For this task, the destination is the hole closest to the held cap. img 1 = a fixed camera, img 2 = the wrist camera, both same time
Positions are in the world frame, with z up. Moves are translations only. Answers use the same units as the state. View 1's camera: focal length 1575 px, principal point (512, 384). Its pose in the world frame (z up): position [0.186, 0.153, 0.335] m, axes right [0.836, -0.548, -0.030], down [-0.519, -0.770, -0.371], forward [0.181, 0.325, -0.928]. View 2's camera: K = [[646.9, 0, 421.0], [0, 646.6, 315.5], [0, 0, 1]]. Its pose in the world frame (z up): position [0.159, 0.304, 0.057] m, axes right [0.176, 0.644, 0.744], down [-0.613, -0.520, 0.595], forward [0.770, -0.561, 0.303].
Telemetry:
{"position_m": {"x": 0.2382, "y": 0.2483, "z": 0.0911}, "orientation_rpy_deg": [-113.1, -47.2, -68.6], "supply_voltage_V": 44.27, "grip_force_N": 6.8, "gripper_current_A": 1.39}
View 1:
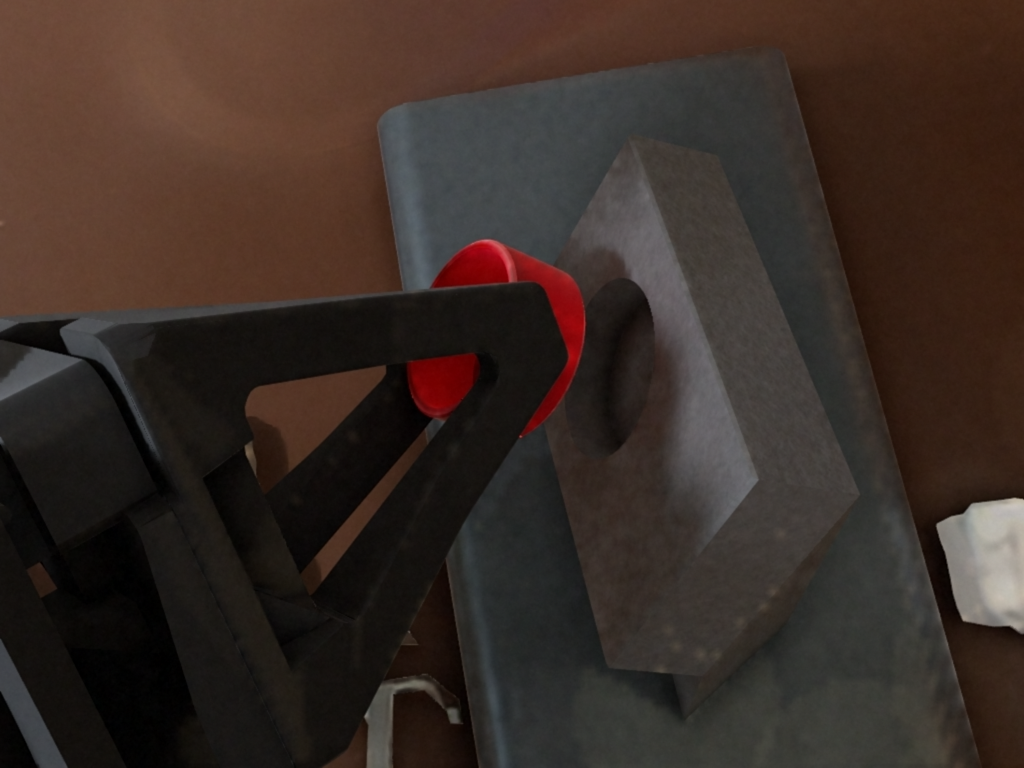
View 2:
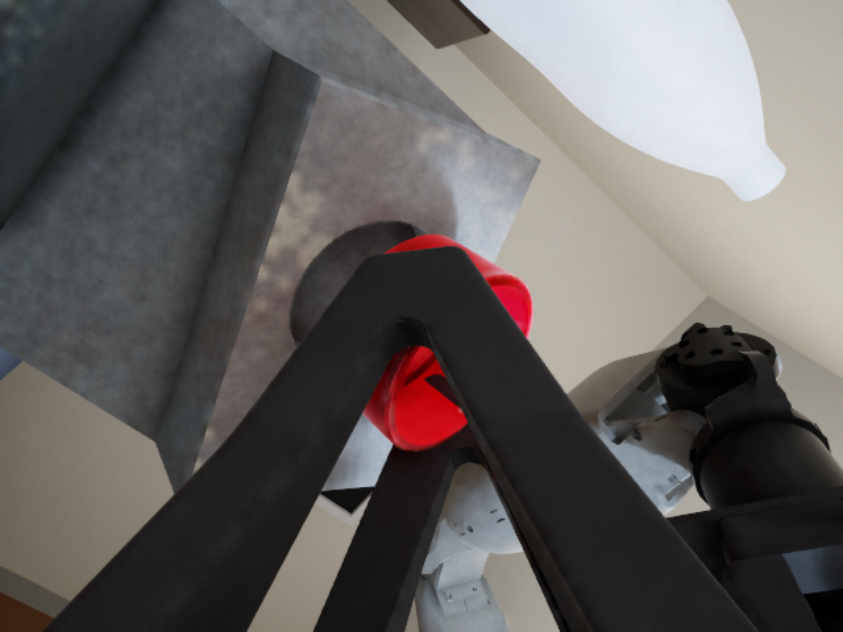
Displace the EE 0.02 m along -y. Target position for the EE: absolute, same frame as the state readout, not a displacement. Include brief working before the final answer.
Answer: Now at {"x": 0.2382, "y": 0.2483, "z": 0.0911}
Move by {"x": 0.0000, "y": -0.0200, "z": 0.0000}
x: 0.2382 + 0.0000 = 0.2382
y: 0.2483 - 0.0200 = 0.2283
z: 0.0911 + 0.0000 = 0.0911
Answer: {"x": 0.2382, "y": 0.2283, "z": 0.0911}
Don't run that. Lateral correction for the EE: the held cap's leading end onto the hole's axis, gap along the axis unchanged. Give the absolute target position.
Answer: {"x": 0.2388, "y": 0.2456, "z": 0.0948}
